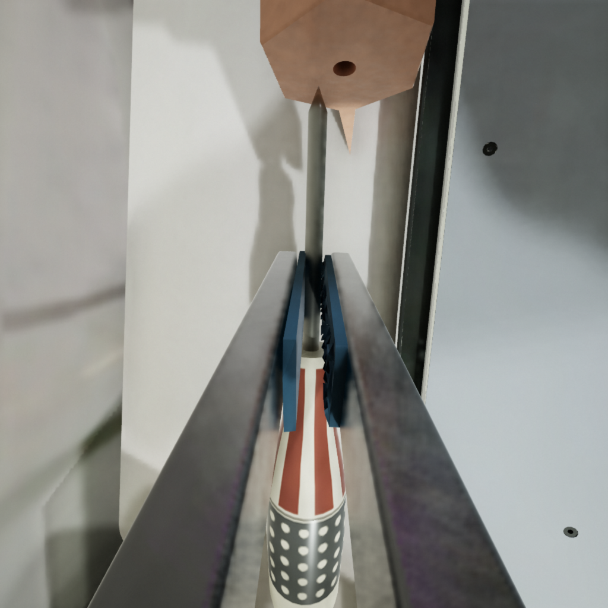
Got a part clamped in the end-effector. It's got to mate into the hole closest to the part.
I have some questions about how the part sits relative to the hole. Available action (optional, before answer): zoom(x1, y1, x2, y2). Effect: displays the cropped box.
zoom(230, 50, 390, 210)
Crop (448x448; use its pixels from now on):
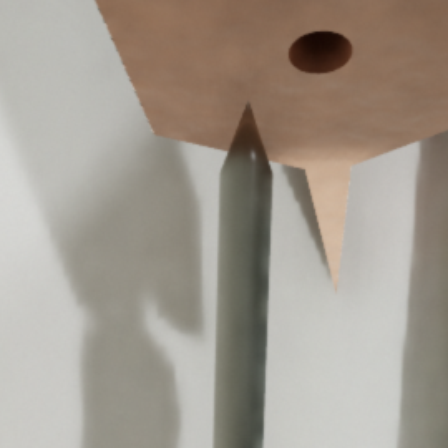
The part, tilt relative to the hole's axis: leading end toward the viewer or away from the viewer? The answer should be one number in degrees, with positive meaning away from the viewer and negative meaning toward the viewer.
-2
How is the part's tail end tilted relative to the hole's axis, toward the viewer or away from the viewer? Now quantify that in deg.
2° away
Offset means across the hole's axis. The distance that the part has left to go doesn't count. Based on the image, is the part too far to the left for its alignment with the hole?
Yes
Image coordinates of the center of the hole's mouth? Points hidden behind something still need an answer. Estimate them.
[320, 53]
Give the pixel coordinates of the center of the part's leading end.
[248, 99]
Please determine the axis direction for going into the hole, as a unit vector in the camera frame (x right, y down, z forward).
[0.03, -0.99, -0.15]
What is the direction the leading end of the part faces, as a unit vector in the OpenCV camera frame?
[0.03, -0.98, -0.19]
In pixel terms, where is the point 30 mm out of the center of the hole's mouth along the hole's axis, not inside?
[306, 365]
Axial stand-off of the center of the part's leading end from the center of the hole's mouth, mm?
4 mm
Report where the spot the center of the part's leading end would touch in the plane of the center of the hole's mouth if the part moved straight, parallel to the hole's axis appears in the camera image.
[250, 52]
